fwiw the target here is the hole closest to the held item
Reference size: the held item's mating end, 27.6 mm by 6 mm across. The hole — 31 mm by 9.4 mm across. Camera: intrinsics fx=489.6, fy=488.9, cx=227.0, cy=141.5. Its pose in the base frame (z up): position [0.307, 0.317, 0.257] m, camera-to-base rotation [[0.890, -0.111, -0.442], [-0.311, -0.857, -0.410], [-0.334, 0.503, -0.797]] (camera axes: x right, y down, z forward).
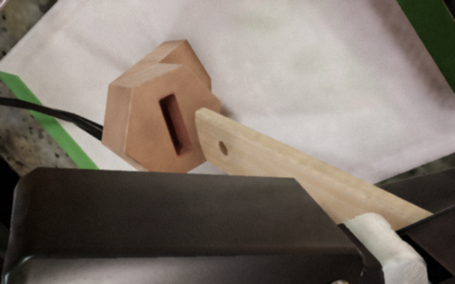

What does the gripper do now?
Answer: Tilt the held item's tail end 8° up in the image, pivoting on its leading end. Shift the held item 6.7 mm closer to the camera. Then slide it straight in.

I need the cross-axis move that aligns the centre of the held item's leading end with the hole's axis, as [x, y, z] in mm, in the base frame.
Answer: [-2.3, 4.7, 4.1]

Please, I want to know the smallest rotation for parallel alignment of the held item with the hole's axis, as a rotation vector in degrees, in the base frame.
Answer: [-3, 6, 5]

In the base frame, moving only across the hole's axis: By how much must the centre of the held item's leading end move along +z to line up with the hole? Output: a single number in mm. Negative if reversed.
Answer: 4.1

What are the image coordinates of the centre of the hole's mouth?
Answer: [175, 125]

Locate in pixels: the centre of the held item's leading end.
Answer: [202, 132]

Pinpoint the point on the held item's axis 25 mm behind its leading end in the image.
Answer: [231, 148]

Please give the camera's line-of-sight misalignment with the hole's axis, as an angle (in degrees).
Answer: 32

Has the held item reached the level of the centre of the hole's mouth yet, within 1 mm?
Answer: No

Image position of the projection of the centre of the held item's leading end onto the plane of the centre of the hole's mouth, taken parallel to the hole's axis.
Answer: [186, 129]
